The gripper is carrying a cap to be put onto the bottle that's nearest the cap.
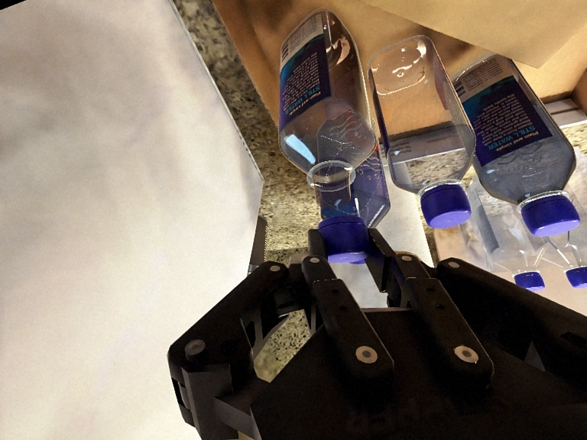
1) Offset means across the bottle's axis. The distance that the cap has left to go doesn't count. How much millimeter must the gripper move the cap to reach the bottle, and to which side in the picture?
3.3 mm to the left
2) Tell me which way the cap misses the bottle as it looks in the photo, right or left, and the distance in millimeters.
Right, 3.3 millimeters
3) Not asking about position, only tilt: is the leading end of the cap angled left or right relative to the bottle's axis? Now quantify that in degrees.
0 deg
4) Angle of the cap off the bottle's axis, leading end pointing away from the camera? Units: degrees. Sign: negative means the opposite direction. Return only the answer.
-8
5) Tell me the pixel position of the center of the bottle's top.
[333, 200]
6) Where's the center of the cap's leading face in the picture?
[340, 223]
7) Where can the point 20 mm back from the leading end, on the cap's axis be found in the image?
[344, 255]
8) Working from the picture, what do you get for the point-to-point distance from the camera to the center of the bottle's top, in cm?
17.8 cm
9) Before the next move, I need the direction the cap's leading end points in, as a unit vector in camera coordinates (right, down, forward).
[-0.03, -0.93, 0.36]
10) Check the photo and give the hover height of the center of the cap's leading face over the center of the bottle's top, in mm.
18.1 mm
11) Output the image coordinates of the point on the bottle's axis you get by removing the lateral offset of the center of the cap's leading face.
[335, 224]
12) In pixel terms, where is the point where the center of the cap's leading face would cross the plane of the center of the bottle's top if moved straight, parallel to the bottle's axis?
[338, 199]
